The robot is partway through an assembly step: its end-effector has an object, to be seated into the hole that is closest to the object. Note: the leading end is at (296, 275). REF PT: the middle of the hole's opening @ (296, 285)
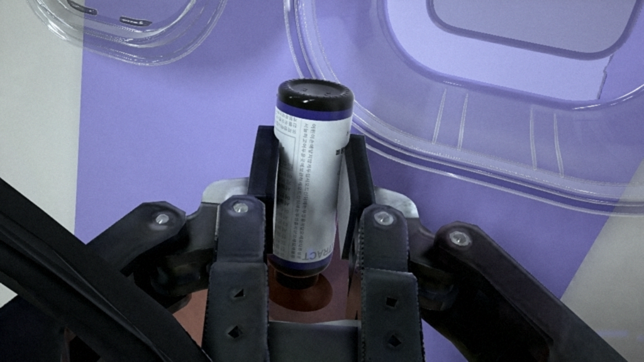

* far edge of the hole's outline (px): (302, 264)
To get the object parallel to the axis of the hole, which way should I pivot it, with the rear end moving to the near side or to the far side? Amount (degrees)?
1° to the far side
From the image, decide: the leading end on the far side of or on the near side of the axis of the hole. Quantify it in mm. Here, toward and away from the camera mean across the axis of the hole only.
2 mm to the far side
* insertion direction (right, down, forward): [-0.25, 0.87, 0.42]
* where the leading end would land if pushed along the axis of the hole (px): (294, 280)
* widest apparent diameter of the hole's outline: 76 px
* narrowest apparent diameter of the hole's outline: 47 px
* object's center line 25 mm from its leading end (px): (302, 215)
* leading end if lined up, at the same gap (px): (297, 280)
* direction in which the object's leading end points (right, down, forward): [-0.11, 0.89, 0.43]
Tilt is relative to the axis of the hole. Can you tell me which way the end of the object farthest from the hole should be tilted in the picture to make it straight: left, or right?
Right
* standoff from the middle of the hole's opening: 2 mm
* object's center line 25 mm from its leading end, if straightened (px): (313, 217)
